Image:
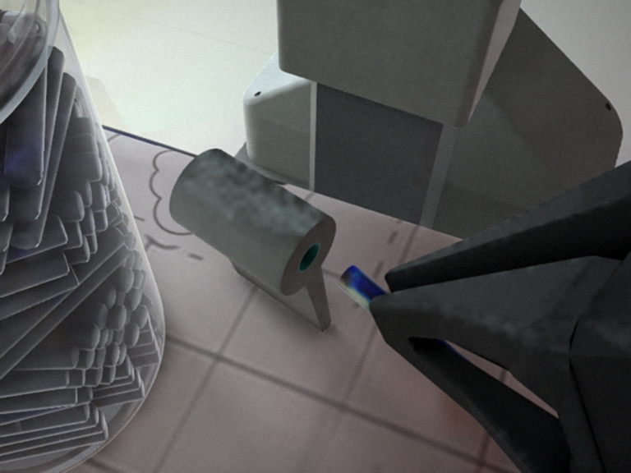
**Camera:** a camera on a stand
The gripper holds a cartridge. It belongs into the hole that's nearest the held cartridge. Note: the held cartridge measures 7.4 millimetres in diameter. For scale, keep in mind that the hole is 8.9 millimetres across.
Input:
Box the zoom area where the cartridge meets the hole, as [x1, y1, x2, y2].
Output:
[290, 190, 410, 310]
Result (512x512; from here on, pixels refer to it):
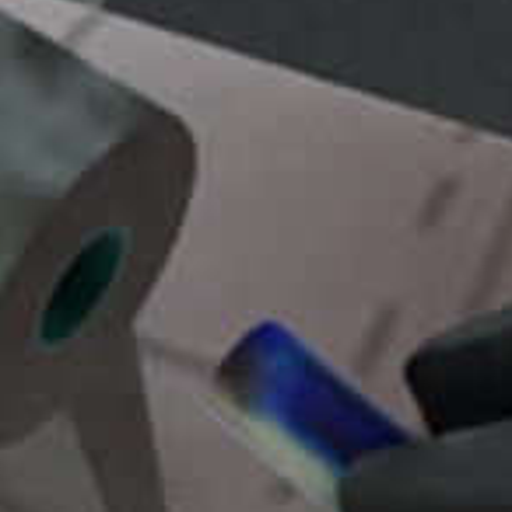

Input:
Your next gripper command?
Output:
Swing the cartridge's rear end 7 deg toward the top of the picture and 5 deg nearer to the camera, pivoting on its leading end. Shift the cartridge 1.5 mm toward the bottom of the picture and 1.3 mm further from the camera. Then guide it straight in.
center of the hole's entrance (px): [81, 287]
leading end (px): [233, 358]
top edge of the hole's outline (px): [118, 231]
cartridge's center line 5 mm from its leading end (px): [291, 406]
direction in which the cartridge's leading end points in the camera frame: [-0.74, -0.62, 0.27]
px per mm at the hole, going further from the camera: 5.1
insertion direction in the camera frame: [-0.79, -0.50, 0.35]
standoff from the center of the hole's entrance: 12.1 mm
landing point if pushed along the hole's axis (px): [88, 265]
